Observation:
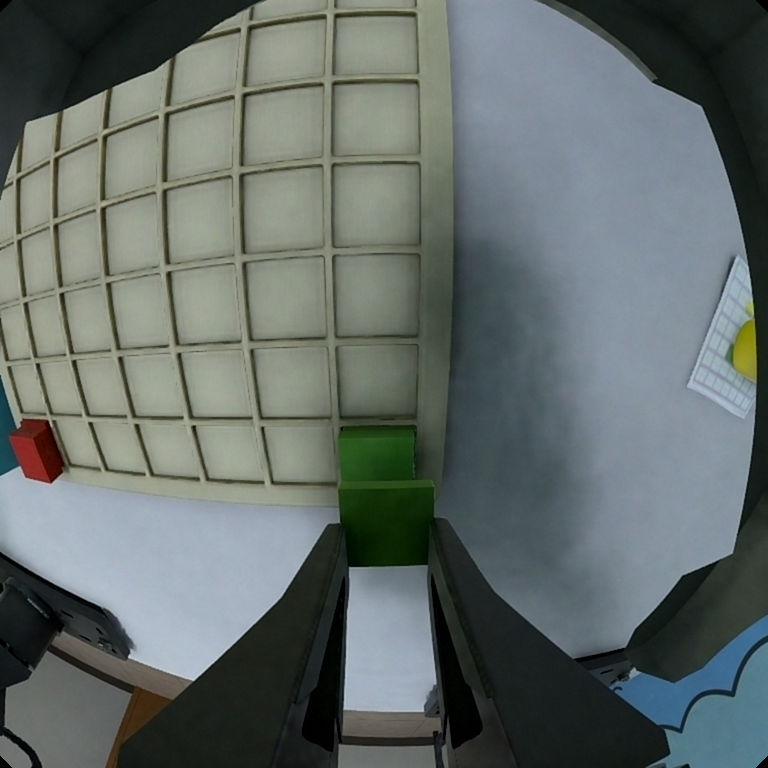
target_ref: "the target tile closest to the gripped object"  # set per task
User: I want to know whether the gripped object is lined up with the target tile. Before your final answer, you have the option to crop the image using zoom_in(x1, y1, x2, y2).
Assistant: zoom_in(280, 370, 510, 600)
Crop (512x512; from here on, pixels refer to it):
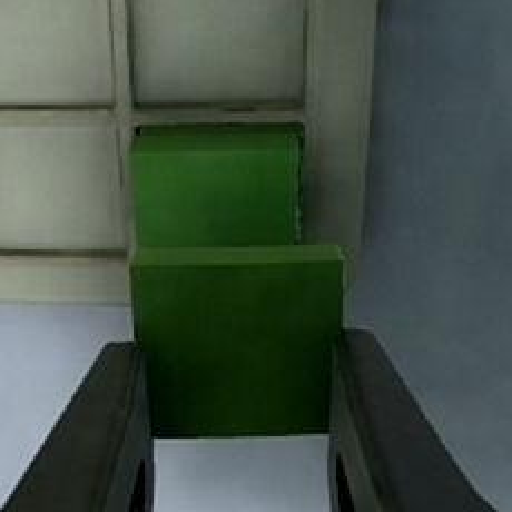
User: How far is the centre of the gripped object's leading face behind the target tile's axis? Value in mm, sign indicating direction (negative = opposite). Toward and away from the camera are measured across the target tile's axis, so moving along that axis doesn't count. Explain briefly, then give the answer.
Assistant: Leading end at (237, 335), target tile at (215, 222)
Gap along the axis ≈ 25.8 mm
Pushed straight on, it lands at (234, 222)
Its miss has a component of 0.0 px toward the viewer
Scale that way ≈ 5.35 px/mm
Offset = 0.0 / 5.35 = 0.0 mm
Final answer: 0.0
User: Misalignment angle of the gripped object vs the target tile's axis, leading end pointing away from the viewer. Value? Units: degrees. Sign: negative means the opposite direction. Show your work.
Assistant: Leading end at (237, 335)
10 mm back along its center line: (239, 376)
If it were straight, that would be at (239, 391)
The difference has a component of 13.6 px toward the viewer
At about 5.81 px/mm, that's 13.6 / 5.81 = 2.3 mm
Its tail end leans asin(2.3 / 10) = 13° that way, so its leading end points away from the viewer
Final answer: 13
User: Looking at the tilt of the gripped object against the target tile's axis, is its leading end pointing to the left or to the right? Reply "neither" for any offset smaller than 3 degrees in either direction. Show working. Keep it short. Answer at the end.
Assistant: Leading end at (237, 335)
10 mm back along its center line: (239, 376)
If it were straight, that would be at (239, 391)
The difference has a component of 0.0 px to the right
At about 8.62 px/mm, that's 0.0 / 8.62 = 0.0 mm
Its tail end leans asin(0.0 / 10) = 0° that way
Final answer: neither
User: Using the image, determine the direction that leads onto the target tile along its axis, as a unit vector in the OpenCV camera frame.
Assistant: [-0.01, -0.36, 0.93]
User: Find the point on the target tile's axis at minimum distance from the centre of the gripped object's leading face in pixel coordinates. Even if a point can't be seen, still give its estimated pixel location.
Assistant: (215, 335)
